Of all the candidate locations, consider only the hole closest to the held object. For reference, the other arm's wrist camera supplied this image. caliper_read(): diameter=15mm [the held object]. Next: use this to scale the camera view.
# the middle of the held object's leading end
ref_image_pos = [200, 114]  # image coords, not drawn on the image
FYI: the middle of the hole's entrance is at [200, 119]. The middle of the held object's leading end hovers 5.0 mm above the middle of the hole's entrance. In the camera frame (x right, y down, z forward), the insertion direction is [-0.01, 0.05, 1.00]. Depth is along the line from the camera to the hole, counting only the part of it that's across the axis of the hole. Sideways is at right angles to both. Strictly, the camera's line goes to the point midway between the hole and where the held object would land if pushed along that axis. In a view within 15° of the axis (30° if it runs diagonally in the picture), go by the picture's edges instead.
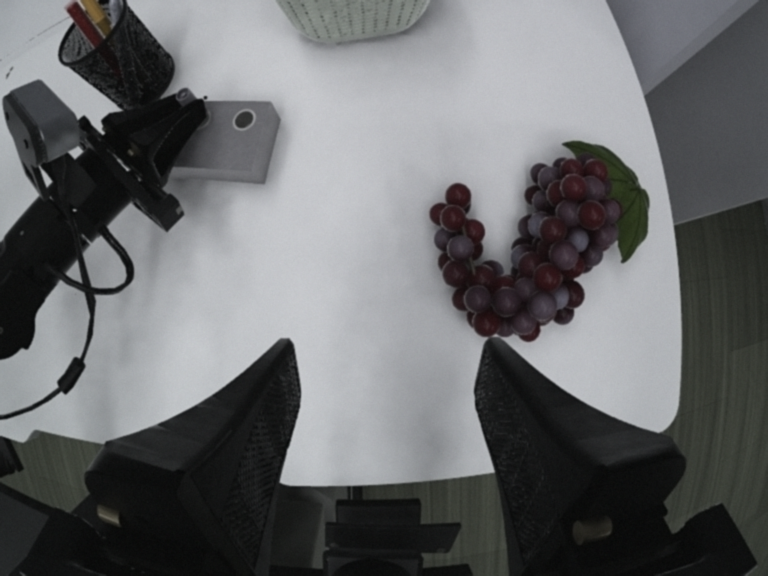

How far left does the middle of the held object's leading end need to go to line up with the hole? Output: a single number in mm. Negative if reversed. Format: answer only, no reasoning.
2

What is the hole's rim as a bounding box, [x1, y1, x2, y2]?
[192, 111, 209, 127]

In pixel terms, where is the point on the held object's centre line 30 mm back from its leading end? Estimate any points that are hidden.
[185, 97]

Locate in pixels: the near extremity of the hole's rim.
[205, 124]

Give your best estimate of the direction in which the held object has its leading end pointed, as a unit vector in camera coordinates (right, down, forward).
[-0.03, 0.06, 1.00]

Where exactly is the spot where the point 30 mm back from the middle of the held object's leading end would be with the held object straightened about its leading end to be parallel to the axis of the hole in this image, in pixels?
[184, 98]

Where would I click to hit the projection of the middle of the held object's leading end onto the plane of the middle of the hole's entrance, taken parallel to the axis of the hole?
[202, 117]

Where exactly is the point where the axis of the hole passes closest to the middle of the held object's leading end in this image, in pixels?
[198, 116]
